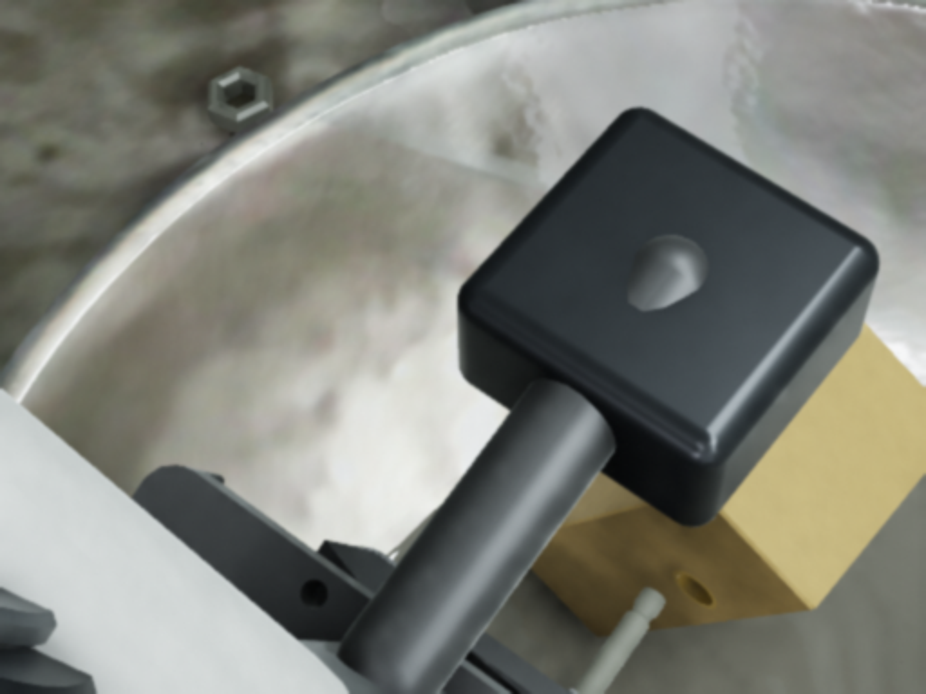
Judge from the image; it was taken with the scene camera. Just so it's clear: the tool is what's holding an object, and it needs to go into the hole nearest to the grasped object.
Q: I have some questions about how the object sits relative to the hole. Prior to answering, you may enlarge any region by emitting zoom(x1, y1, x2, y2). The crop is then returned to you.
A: zoom(510, 450, 750, 690)
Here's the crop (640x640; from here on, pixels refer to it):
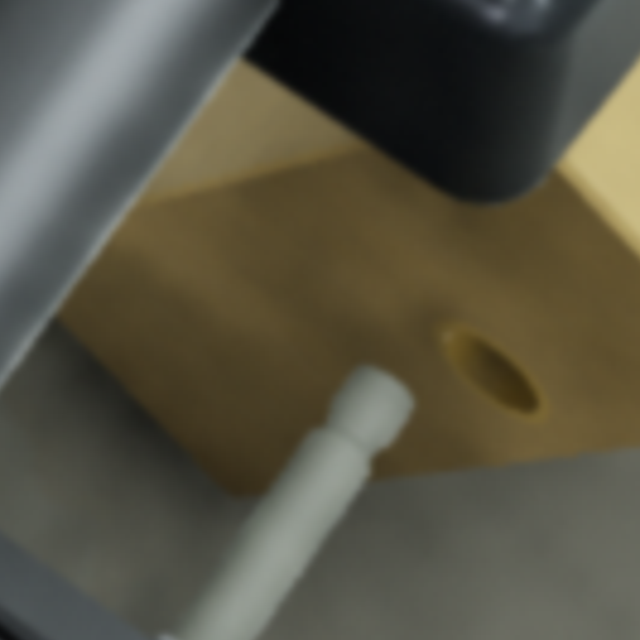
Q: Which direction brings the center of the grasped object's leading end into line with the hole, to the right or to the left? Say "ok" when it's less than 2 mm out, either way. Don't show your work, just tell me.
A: right
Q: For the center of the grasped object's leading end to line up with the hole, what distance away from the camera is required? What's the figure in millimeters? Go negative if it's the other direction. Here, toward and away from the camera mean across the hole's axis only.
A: 3.1
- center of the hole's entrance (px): (491, 371)
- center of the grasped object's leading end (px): (385, 386)
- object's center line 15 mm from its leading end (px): (269, 553)
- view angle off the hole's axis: 69 deg
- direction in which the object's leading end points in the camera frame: [0.57, -0.73, 0.38]
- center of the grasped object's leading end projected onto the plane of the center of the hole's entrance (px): (447, 314)
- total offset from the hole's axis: 5.8 mm
